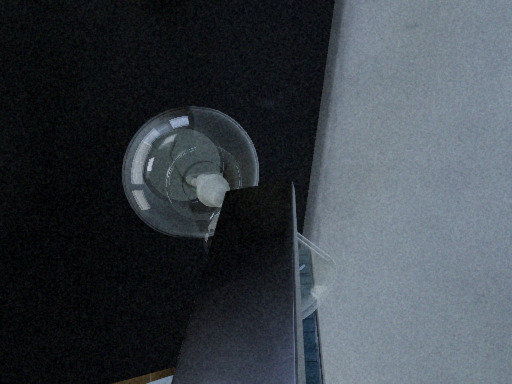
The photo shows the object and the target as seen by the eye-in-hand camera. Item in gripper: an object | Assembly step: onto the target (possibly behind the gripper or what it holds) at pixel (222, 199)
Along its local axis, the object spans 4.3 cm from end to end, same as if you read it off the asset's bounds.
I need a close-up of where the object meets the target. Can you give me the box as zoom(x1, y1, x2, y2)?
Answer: zoom(170, 160, 310, 300)
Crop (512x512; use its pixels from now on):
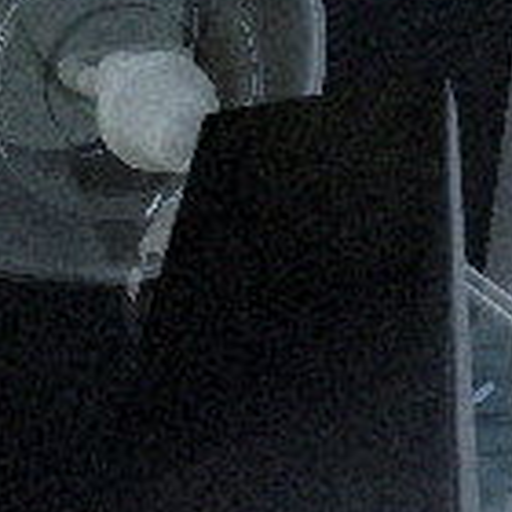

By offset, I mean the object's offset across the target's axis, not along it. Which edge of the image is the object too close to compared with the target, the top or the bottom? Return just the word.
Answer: bottom

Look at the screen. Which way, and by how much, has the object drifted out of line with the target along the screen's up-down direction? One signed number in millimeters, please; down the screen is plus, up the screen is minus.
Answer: +4.6 mm

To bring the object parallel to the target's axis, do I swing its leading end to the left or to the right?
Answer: Right

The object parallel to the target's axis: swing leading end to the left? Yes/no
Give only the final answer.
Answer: No

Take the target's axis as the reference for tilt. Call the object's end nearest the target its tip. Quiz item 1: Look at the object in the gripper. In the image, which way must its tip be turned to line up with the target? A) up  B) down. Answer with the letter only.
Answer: B

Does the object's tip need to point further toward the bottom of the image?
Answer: Yes
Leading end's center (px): (260, 245)
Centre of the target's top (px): (193, 142)
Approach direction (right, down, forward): [-0.41, -0.24, 0.88]
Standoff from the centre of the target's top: 26.8 mm
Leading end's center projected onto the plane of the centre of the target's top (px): (189, 175)
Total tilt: 16°
